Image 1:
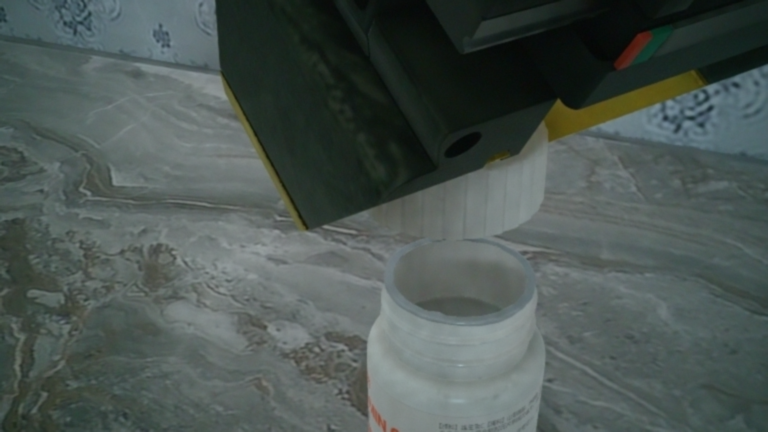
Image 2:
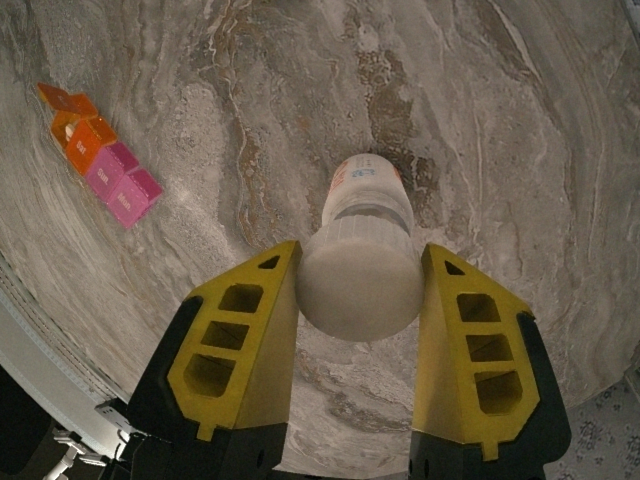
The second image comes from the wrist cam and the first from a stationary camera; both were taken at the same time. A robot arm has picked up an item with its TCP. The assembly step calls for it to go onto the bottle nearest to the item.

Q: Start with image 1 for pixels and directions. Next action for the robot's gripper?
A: Move the item 3.5 mm right. Then guide it straight on.
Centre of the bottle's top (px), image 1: (459, 274)
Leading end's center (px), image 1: (448, 187)
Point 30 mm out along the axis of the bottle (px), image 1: (465, 161)
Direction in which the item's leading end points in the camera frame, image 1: [0.01, 0.84, 0.54]
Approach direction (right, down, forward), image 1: [0.00, 0.85, 0.53]
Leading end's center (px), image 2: (360, 270)
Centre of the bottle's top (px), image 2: (368, 243)
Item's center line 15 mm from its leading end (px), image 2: (359, 297)
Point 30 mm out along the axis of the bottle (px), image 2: (368, 286)
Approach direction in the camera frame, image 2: [0.12, -0.46, 0.88]
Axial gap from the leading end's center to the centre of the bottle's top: 23.3 mm
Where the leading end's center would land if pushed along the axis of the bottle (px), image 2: (361, 239)
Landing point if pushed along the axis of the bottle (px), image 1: (444, 274)
